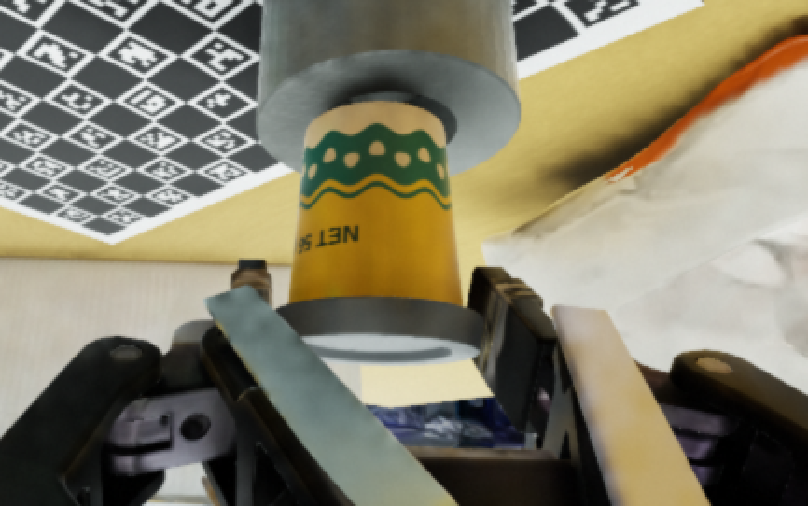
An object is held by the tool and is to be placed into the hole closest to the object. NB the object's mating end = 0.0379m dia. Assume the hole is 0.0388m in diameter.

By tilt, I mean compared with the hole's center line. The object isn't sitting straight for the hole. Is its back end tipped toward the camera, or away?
Away
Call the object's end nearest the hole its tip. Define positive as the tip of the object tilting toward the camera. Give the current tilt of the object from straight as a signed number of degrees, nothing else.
4
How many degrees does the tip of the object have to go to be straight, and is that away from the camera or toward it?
4°, away from the camera
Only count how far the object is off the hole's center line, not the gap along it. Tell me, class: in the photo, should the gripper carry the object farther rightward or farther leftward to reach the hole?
It should carry it farther rightward.
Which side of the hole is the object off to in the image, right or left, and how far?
Left, 2.7 mm
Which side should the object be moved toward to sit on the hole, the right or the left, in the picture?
right
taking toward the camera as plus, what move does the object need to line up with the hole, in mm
-9.5 mm
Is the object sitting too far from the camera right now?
No
